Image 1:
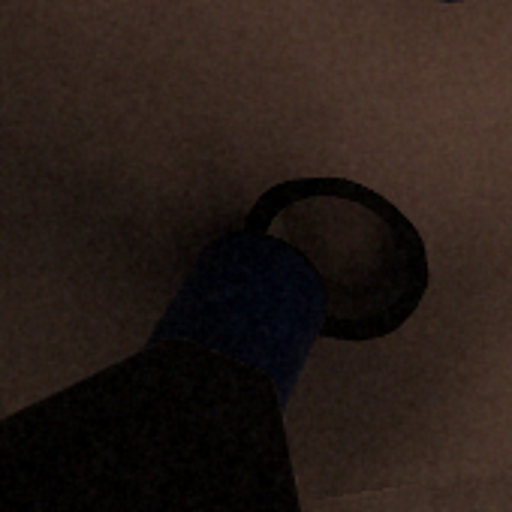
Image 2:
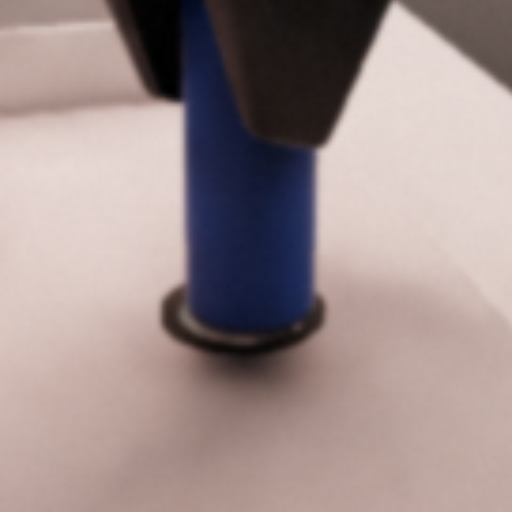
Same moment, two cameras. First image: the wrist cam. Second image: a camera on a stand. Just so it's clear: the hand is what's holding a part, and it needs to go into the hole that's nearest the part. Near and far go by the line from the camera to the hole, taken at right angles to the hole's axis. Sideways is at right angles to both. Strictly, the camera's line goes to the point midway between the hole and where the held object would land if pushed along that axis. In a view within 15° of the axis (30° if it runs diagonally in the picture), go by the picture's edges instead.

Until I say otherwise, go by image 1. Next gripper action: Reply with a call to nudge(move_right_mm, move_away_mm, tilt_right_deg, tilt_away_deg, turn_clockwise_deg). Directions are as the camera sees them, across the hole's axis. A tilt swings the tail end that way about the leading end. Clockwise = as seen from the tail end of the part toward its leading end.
nudge(6.1, -4.9, -1, 1, 0)
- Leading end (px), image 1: (259, 290)
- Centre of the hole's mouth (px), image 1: (334, 261)
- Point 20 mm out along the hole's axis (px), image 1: (285, 363)
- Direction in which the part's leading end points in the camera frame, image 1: [0.27, -0.51, 0.82]
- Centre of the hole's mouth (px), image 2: (243, 309)
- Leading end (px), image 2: (250, 306)
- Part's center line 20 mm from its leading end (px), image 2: (250, 157)
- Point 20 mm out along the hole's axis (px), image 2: (243, 169)
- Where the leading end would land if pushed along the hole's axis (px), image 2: (250, 340)
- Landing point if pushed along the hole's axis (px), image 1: (272, 267)
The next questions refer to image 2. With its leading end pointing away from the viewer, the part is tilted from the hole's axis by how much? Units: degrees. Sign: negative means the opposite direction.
-1
